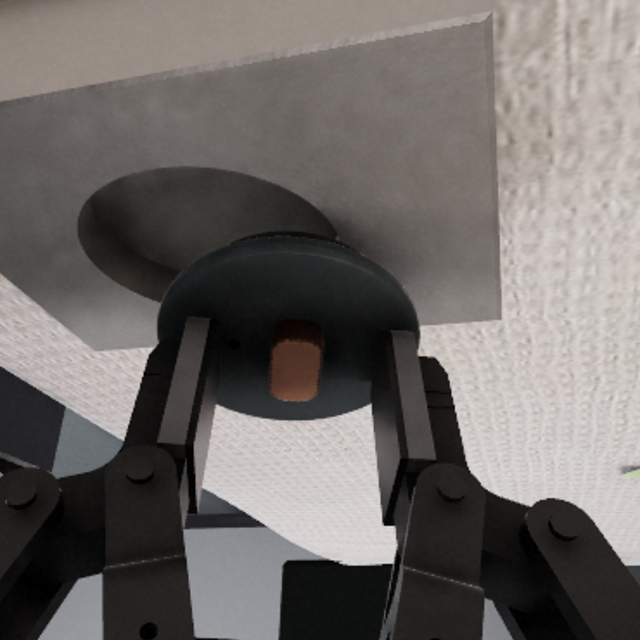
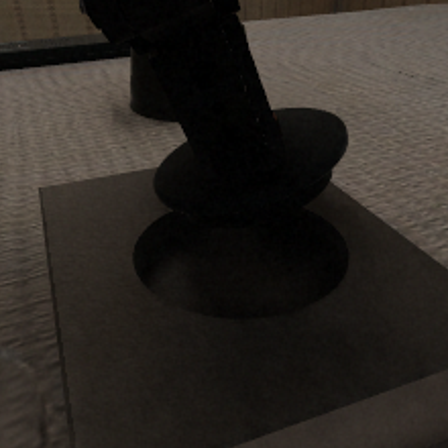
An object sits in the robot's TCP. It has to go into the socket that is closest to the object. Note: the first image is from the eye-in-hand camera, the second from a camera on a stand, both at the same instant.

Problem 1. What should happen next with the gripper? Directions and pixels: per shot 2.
Swing the object's back end 16 degrees right, pivoting on its leading end. Move the object 4.6 mm left and 20.4 mm toward the camera. Then push it straight in.
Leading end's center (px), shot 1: x=290, y=307
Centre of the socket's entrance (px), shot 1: x=211, y=252
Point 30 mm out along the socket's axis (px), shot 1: x=197, y=366
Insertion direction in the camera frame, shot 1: [0.05, -0.89, 0.46]
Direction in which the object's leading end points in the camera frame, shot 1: [0.03, -0.73, 0.68]
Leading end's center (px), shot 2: x=255, y=184
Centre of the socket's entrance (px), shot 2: x=239, y=246
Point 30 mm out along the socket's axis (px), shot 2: x=239, y=151
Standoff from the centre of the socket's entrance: 10.1 mm
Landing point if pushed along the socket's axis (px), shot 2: x=255, y=212
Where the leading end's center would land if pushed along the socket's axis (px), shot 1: x=292, y=272
